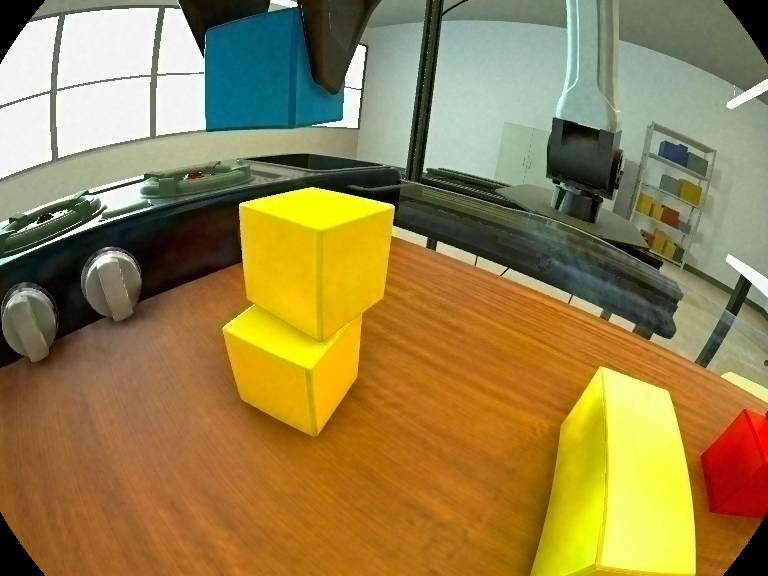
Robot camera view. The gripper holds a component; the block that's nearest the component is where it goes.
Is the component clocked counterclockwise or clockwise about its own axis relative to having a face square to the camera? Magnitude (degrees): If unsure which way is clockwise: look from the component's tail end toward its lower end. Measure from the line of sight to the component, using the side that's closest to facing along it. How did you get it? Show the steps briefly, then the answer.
Across its lower end, its midline runs from [237, 125] to [322, 124]
Square to the camera, that would run from [224, 129] to [327, 121]
So it's rolled about 35° clockwise
Final answer: Clockwise, 35 degrees

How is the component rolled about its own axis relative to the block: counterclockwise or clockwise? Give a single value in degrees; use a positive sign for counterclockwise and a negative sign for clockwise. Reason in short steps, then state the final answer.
Across its lower end, its midline runs from [237, 125] to [322, 124]
Matched to the block, that would run from [246, 123] to [313, 125]
So it's rolled about 15° counterclockwise
Final answer: 15

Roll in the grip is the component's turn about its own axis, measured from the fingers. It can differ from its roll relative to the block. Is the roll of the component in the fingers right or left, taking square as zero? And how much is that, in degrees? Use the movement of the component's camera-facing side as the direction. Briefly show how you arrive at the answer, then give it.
Across its lower end, its midline runs from [237, 125] to [322, 124]
Square in the fingers, that would run from [236, 125] to [322, 124]
So it's rolled about 1° left
Final answer: Left, 1 degree

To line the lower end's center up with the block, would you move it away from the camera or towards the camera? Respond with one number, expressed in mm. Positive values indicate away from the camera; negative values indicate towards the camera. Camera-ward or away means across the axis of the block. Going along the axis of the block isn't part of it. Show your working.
Lower end at [275, 124], block at [316, 202]
Gap along the axis ≈ 20.0 mm
Pushed straight on, it lands at [274, 191]
Its miss has a component of 11.3 px away from the camera
Scale that way ≈ 0.8 px/mm
Offset = 11.3 / 0.8 = 14.1 mm
Final answer: -14.1

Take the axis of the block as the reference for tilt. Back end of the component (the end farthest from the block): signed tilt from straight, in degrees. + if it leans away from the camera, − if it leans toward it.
-5°

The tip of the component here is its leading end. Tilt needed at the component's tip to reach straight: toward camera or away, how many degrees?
Toward, 5°

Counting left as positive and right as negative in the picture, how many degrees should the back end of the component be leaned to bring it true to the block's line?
-3°

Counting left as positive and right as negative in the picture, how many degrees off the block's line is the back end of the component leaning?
3°

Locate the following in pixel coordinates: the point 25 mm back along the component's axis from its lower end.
[278, 39]

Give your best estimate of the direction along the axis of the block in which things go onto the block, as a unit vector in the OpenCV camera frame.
[-0.10, 0.87, 0.49]

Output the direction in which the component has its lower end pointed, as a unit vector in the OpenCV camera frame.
[-0.08, 0.82, 0.57]

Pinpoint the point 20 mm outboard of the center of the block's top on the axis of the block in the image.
[320, 123]
